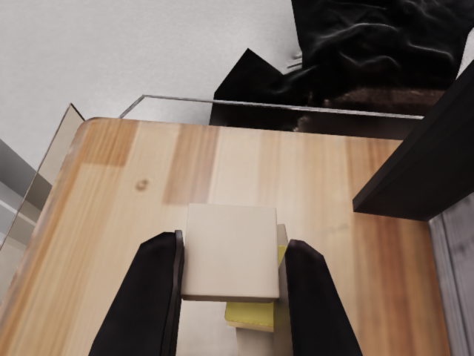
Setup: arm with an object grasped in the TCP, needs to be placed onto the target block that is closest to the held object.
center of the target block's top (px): (271, 282)
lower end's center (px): (228, 258)
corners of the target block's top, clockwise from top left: (234, 238), (315, 248), (314, 333), (223, 320)
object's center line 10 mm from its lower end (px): (230, 250)
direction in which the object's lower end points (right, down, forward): [-0.10, 0.46, 0.88]
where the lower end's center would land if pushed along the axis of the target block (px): (228, 259)
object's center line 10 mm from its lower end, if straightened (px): (227, 250)
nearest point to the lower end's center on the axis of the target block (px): (272, 281)

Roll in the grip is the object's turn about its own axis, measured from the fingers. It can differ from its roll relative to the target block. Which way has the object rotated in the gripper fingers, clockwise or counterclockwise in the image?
Counterclockwise

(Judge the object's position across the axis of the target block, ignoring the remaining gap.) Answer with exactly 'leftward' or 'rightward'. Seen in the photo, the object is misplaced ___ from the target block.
leftward

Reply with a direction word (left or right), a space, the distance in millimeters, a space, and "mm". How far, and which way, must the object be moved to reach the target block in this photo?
right 14.9 mm

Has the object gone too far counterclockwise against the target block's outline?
Yes

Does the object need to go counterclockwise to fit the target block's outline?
No

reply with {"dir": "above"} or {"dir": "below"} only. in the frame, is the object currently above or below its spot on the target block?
{"dir": "above"}

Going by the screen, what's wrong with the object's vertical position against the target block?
It's high
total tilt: 6 deg
